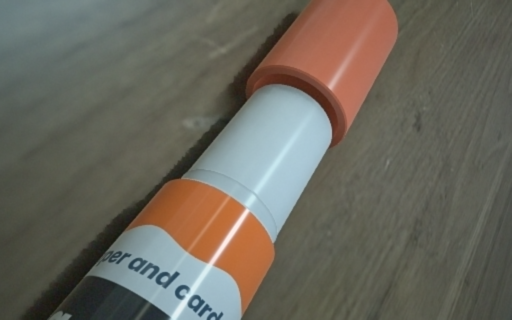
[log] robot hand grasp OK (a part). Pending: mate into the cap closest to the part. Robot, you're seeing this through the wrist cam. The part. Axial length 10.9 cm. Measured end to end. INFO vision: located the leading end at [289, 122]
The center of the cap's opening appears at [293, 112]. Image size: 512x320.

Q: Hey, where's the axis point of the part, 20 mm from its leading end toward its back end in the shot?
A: [246, 183]
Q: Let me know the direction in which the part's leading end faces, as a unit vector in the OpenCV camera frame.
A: [0.46, -0.65, 0.61]
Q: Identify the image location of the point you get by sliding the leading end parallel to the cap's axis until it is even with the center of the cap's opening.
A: [292, 117]
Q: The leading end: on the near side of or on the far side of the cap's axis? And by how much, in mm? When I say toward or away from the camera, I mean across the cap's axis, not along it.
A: 1.7 mm to the far side
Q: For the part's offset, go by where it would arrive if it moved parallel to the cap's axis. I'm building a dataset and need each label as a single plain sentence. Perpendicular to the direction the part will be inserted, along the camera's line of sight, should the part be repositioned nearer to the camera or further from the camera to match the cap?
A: It should be repositioned nearer to the camera.
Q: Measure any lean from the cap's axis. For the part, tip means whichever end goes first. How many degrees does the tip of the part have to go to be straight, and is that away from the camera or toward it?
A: 7°, toward the camera
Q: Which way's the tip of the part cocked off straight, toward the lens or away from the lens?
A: Away
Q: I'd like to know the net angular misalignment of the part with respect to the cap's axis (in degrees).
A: 7
